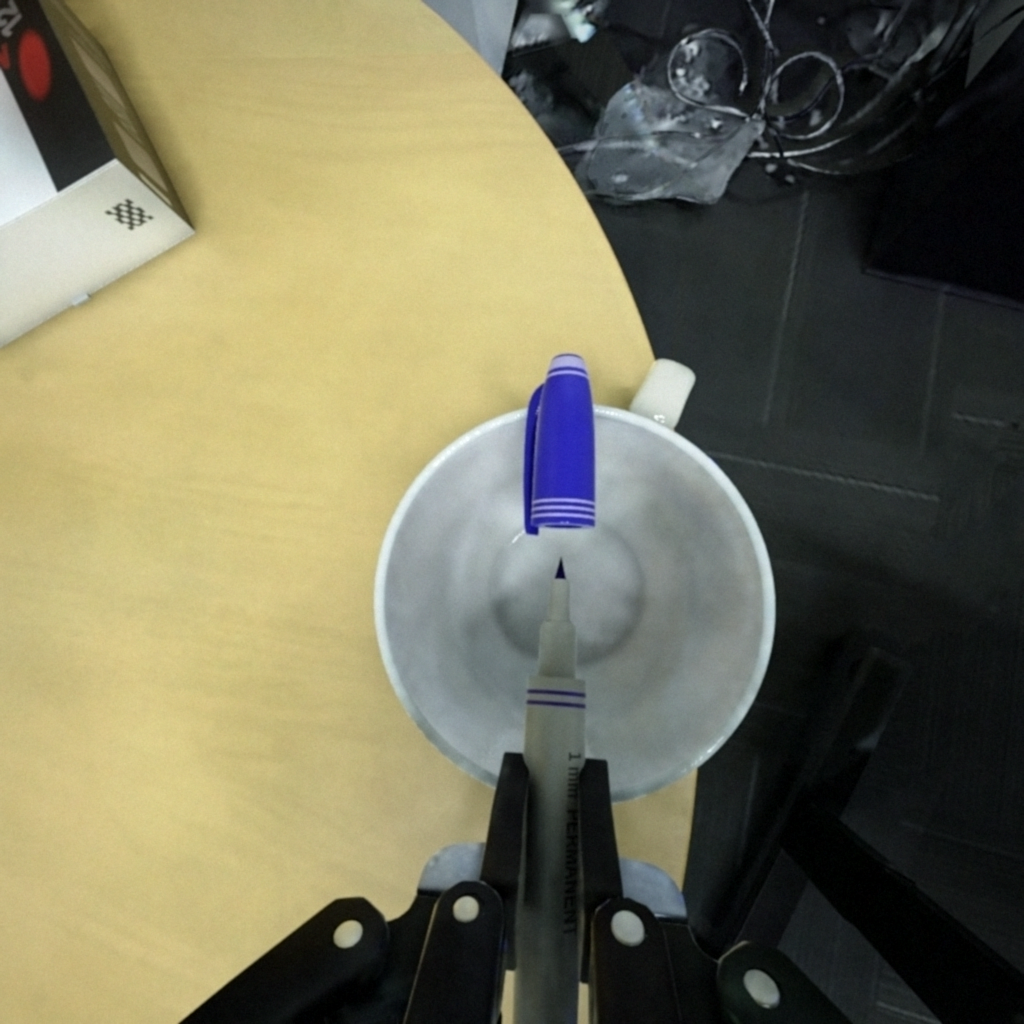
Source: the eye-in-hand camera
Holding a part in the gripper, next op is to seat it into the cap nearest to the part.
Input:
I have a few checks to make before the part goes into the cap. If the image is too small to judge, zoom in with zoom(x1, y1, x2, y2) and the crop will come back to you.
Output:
zoom(510, 500, 660, 650)
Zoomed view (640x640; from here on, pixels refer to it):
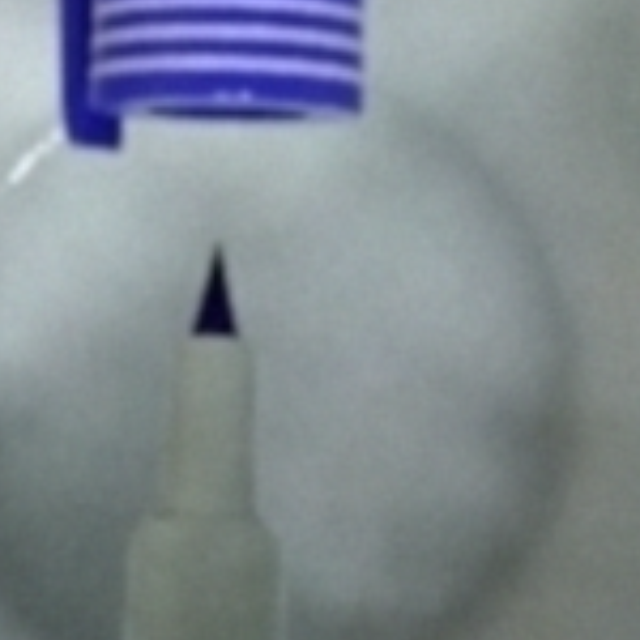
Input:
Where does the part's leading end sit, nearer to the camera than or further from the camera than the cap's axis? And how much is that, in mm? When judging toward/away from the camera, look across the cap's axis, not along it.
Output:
Hard to tell from this view: probably between 3.0 mm nearer and 10.0 mm further. I'd look again from closer, or from another side.
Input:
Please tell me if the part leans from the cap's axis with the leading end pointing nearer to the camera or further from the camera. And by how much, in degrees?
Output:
Further, 15.6 deg
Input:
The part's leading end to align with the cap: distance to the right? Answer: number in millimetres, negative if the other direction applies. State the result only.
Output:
0.3
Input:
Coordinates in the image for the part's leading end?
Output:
[218, 234]
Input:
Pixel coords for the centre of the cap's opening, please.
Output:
[226, 112]
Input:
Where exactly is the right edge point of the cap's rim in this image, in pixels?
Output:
[309, 115]
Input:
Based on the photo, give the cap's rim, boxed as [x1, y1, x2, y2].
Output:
[143, 104, 308, 120]
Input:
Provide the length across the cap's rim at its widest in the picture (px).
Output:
165 px
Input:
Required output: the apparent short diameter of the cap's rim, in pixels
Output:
15 px
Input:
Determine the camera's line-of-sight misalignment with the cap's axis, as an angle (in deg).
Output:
84.6 deg
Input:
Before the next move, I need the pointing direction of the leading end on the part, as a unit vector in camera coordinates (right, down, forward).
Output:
[0.07, -0.92, 0.38]
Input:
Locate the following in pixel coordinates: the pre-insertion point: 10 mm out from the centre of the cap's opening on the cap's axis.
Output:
[222, 262]
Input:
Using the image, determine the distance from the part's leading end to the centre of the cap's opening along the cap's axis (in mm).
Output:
7.9 mm
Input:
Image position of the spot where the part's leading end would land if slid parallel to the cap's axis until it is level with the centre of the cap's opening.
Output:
[221, 121]
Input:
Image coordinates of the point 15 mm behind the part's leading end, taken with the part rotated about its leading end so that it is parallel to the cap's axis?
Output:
[212, 454]
